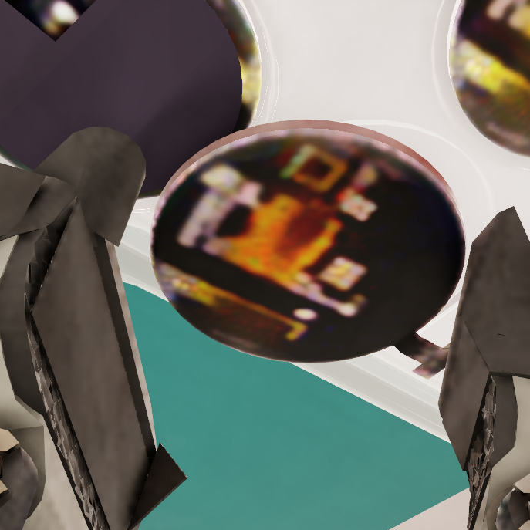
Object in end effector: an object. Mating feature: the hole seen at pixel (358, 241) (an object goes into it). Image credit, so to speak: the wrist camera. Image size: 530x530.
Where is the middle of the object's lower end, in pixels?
(307, 249)

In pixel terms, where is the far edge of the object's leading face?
(324, 349)

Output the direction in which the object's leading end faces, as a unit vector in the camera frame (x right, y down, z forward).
[0.01, -0.80, 0.61]

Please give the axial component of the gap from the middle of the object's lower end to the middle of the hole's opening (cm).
2.20

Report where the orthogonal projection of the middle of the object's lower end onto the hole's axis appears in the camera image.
(372, 332)

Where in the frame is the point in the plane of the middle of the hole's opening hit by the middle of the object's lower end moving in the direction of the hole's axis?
(297, 155)

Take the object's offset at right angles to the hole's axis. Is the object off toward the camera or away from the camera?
toward the camera

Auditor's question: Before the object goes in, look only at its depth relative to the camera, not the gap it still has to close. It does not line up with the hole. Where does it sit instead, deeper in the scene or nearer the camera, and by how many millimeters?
Nearer the camera, 20.5 mm
